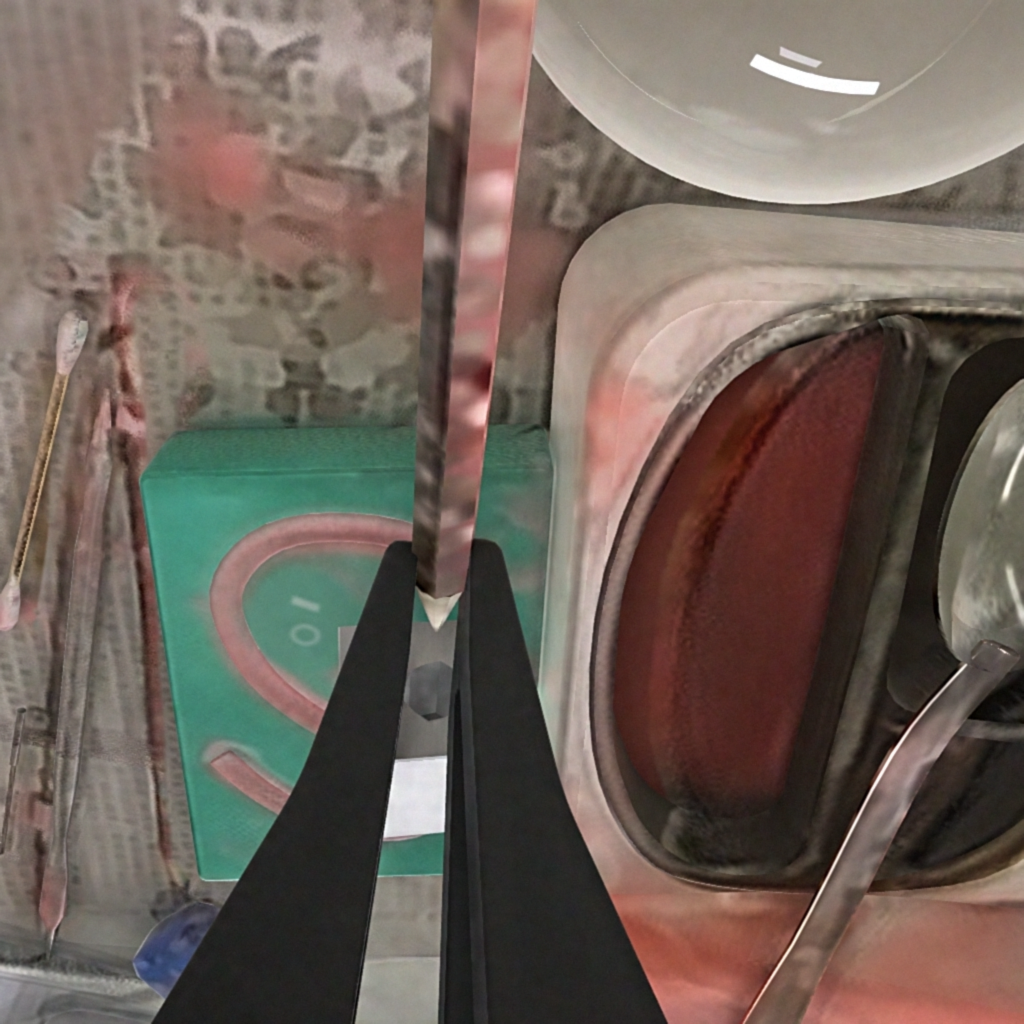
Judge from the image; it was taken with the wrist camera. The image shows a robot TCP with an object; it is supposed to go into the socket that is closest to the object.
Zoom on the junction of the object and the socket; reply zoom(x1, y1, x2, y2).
zoom(260, 460, 610, 810)
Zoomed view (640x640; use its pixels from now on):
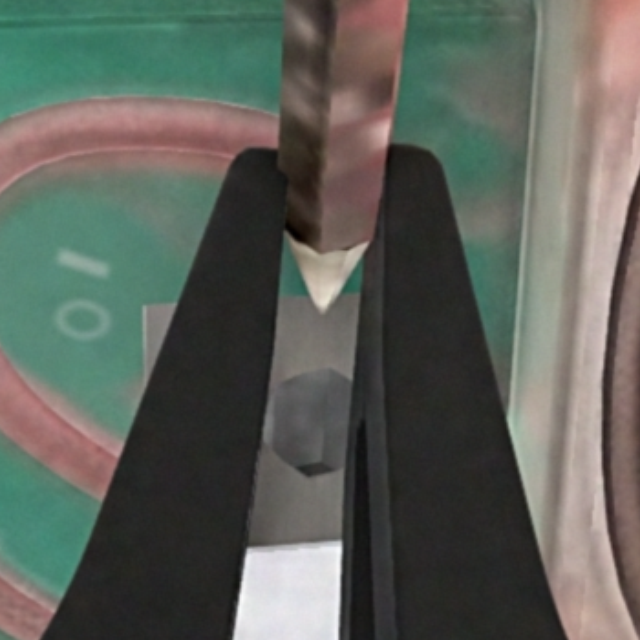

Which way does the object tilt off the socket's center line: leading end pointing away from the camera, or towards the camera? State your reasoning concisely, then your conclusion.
If it were straight, the object would be seen about 26° from end-on
It's seen about 34° from end-on
Its rear end leans 34 - 26 = 8° away from the camera, so its leading end points towards the camera
So: towards

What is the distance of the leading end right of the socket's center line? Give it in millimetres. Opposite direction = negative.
-0.5

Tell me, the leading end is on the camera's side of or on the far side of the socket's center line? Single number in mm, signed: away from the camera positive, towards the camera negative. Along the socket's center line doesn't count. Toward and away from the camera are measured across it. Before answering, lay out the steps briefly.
Leading end at (322, 309), socket at (319, 421)
Gap along the axis ≈ 14.2 mm
Pushed straight in, it lands at (315, 390)
Its miss has a component of 30.3 px away from the camera
Scale that way ≈ 12.13 px/mm
Offset = 30.3 / 12.13 = 2.5 mm
So: 2.5
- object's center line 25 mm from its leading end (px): (341, 75)
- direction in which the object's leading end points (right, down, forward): [-0.11, 0.65, 0.75]
